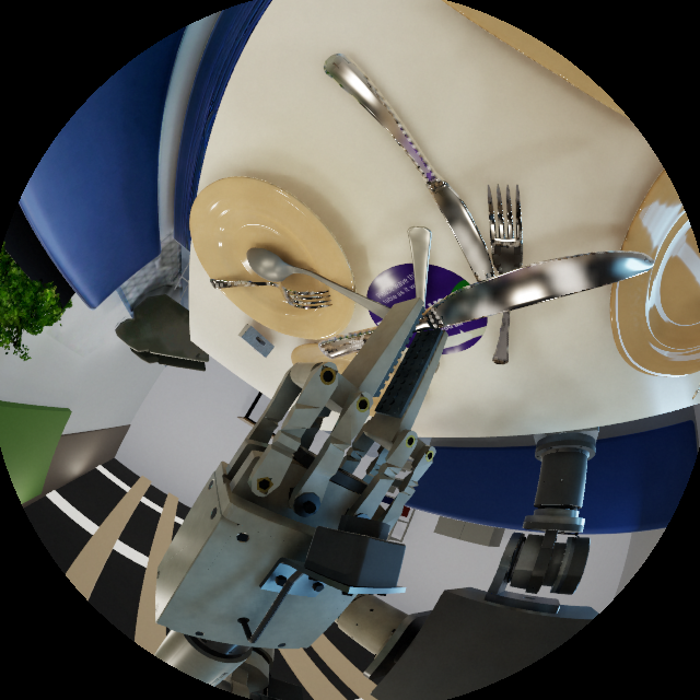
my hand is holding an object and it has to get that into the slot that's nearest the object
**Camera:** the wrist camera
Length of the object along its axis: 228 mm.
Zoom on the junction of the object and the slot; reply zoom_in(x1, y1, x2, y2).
zoom_in(210, 280, 360, 430)
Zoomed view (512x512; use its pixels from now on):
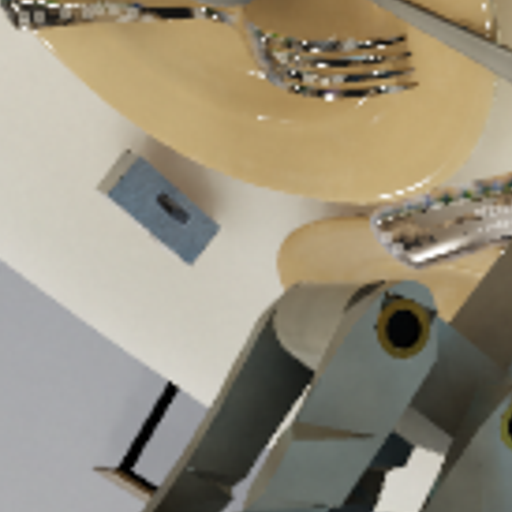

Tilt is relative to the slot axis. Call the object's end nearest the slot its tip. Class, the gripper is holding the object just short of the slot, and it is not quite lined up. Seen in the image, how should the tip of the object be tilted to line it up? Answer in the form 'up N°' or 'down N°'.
up 16°

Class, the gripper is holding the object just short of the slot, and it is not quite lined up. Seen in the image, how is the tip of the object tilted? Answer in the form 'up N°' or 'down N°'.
down 16°

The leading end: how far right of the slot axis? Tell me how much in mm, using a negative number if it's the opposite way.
-0.6

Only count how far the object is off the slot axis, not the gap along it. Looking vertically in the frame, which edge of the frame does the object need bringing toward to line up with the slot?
The bottom edge

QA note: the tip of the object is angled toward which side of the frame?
Left
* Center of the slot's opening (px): (173, 208)
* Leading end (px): (385, 243)
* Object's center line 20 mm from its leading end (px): (430, 229)
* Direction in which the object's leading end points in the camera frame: [-0.61, 0.16, 0.77]
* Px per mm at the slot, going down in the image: 2.0

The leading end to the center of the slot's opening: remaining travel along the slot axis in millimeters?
Can't tell exactly from nearly end-on: probably 208 to 253 mm. A side view would settle it.
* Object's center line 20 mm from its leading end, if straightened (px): (425, 253)
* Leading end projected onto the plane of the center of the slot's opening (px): (171, 185)
